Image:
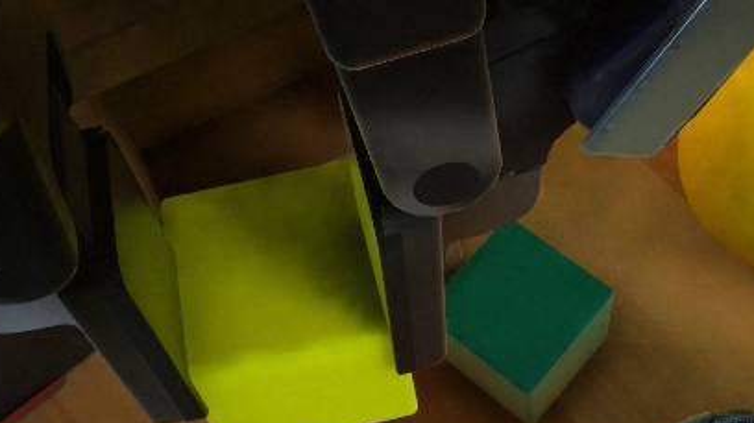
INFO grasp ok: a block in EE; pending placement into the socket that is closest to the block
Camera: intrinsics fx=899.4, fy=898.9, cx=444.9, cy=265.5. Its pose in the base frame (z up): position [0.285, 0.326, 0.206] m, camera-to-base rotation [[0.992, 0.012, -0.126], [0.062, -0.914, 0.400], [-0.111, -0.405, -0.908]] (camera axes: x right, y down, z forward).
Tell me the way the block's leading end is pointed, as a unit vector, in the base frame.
[-0.30, 0.95, -0.11]
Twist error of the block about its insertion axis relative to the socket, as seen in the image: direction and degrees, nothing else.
clockwise 5°
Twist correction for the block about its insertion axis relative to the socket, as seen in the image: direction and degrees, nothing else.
counterclockwise 5°
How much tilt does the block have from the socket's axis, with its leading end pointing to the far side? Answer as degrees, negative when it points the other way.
6
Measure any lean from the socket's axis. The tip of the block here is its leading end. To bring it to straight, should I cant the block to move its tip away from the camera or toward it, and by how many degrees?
Tip toward the camera, 6°
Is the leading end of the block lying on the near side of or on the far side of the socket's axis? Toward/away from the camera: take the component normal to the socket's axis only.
Far side
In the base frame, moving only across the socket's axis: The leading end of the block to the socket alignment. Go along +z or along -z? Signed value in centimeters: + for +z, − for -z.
1.9
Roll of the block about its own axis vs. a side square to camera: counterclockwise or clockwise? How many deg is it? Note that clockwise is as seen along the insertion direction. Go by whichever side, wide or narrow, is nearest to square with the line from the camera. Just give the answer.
Counterclockwise, 6°
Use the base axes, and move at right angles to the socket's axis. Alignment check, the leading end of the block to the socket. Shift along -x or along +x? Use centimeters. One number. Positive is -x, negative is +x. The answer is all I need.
-0.2
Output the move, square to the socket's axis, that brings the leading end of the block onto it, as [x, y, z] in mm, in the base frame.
[2.0, 1.2, 19.2]
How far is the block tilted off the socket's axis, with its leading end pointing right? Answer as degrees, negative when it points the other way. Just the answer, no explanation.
12
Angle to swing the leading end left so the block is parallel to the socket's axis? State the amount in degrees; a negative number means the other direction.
12
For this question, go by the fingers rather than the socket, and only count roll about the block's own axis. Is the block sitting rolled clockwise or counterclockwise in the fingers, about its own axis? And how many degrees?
Counterclockwise, 1°
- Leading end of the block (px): (281, 231)
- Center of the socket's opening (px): (242, 126)
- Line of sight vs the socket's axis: 52°
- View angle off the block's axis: 55°
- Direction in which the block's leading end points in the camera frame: [-0.23, -0.83, 0.51]
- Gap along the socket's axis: 0.7 cm
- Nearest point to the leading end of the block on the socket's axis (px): (258, 161)
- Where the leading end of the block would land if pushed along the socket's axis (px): (266, 198)
